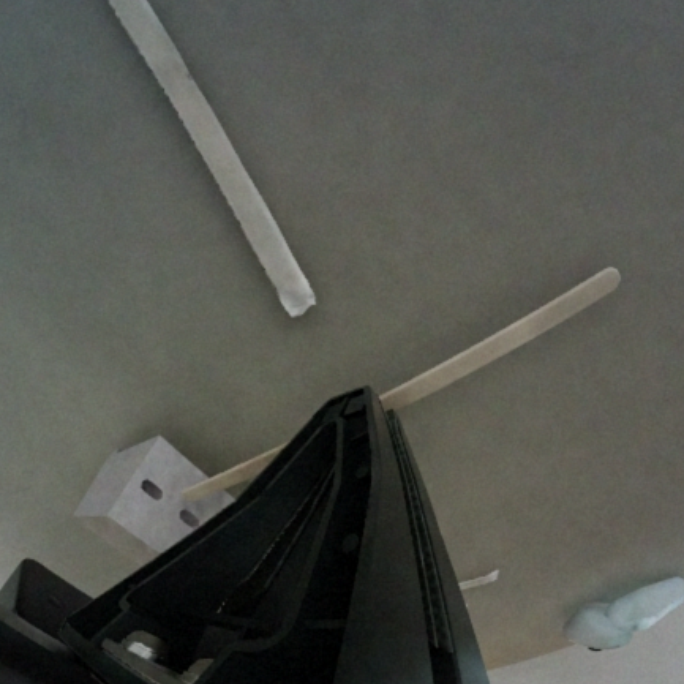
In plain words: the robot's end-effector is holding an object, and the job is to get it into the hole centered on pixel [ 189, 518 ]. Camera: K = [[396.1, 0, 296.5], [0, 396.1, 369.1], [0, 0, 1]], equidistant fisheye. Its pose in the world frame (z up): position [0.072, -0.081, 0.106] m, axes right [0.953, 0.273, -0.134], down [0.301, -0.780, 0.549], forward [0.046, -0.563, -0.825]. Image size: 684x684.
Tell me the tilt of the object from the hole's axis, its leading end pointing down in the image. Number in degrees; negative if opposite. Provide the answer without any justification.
10
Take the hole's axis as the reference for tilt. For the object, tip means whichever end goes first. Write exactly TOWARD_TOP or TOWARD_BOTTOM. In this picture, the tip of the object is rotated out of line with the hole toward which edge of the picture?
TOWARD_BOTTOM
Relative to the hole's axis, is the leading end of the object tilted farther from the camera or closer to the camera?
Closer
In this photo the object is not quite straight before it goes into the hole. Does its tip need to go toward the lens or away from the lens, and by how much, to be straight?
Away from the lens, 9°
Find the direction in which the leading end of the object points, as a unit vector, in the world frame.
[-0.57, -0.82, -0.02]
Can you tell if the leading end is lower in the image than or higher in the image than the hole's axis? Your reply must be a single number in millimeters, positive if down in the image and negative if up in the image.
-7.7
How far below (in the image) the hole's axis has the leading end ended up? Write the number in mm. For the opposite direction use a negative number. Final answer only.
-7.7
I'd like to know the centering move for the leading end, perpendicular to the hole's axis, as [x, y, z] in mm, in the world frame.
[5.7, -5.1, 3.7]
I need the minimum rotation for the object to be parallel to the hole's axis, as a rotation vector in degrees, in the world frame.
[11, -8, 0]
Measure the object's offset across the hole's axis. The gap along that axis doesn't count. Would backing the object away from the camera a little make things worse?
No
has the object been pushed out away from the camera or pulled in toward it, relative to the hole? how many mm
pulled in toward the camera, 3.5 mm
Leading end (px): (184, 497)
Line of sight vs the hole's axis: 30°
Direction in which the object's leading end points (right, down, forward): [-0.77, 0.46, 0.45]
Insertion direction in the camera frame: [-0.71, 0.32, 0.63]
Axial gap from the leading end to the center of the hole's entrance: 4.2 mm
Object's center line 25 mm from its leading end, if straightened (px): (226, 491)
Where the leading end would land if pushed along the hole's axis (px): (178, 498)
